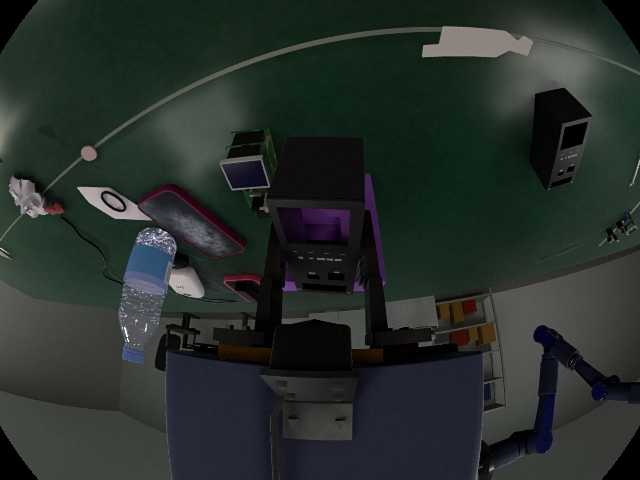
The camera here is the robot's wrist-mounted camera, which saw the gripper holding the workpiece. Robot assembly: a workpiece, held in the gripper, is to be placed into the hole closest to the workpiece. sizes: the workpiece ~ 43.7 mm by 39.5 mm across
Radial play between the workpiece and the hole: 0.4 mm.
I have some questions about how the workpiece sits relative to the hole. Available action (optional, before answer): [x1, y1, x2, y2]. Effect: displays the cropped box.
[160, 120, 430, 390]
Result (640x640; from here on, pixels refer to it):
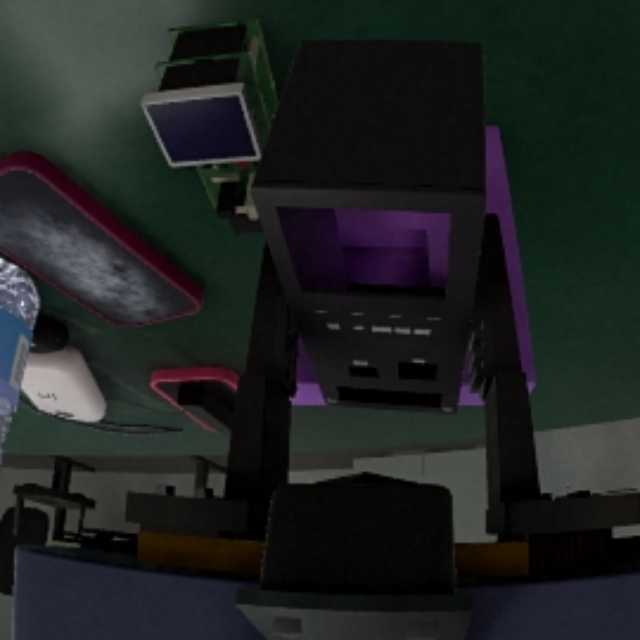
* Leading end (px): x=397, y=346
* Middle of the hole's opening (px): x=371, y=281
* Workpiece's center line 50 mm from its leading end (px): x=390, y=252
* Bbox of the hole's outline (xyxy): [308, 227, 433, 342]
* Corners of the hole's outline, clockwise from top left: x=315, y=227, x=427, y=229, x=433, y=342, x=308, y=340
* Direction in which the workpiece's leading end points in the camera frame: [0.06, 0.55, 0.83]
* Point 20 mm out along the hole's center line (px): x=372, y=249
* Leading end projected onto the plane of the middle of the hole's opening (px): x=396, y=352
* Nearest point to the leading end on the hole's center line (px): x=371, y=274
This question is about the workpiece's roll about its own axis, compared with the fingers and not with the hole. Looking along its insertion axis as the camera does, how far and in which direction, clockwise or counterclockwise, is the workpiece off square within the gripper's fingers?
It's 5° clockwise off square in the fingers.
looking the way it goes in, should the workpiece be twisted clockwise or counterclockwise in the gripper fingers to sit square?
counterclockwise
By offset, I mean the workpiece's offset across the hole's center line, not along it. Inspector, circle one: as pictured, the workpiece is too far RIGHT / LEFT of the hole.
Right
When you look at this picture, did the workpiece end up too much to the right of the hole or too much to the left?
right
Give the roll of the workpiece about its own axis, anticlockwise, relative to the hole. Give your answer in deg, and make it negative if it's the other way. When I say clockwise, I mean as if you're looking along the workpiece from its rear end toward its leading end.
-6
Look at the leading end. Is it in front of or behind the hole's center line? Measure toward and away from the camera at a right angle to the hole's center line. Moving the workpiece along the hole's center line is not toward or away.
In front
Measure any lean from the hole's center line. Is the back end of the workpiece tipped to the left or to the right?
left
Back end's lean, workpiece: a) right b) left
b
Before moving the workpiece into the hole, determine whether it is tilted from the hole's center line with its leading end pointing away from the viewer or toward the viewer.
Toward
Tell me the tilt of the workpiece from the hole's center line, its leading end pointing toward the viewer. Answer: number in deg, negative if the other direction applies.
3
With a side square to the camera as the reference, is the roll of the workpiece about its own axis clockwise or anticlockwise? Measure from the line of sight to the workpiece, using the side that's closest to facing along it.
Clockwise
